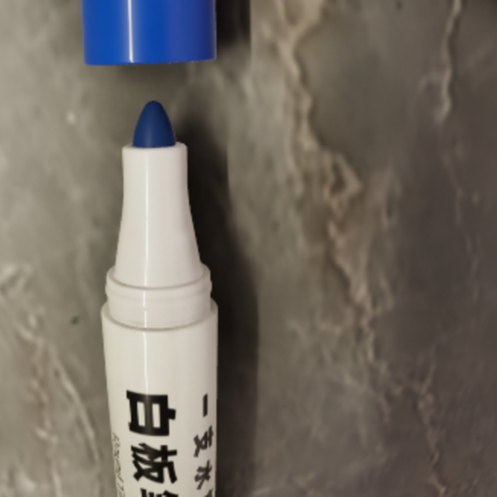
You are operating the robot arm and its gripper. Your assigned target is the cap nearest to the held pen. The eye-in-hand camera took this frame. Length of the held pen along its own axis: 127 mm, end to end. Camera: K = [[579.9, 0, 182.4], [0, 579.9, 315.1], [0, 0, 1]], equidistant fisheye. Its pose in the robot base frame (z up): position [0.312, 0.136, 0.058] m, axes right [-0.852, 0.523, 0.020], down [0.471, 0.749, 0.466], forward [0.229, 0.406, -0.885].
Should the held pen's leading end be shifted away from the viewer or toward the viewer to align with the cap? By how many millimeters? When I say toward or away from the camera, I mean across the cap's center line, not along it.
Hard to tell from this view: somewhere between 8.0 mm toward and 8.0 mm away. A closer look or another angle would help.
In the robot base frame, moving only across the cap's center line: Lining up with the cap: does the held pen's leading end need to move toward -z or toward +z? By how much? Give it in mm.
Hard to tell from this view: probably between 9.0 mm -z and 3.0 mm +z. I'd look again from closer, or from another side.
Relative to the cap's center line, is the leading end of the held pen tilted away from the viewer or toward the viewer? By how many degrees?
away, 4 degrees
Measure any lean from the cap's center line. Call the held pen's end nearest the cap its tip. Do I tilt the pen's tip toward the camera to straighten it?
Yes.
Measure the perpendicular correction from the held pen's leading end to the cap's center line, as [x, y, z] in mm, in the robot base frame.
[0.2, -0.1, -1.5]
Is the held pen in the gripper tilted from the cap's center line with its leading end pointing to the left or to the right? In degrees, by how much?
right, 1 degree
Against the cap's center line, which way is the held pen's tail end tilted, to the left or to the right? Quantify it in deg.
left, 1 degree
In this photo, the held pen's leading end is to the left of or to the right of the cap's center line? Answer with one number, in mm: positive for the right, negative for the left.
0.2
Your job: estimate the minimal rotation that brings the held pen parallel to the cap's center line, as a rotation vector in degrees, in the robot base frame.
[-3, 2, 1]
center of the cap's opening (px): (150, 60)
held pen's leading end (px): (153, 100)
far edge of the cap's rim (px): (150, 58)
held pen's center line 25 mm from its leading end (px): (159, 316)
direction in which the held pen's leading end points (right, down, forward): [-0.01, -0.91, -0.41]
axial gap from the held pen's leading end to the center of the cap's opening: 4.3 mm
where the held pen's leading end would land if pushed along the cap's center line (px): (151, 61)
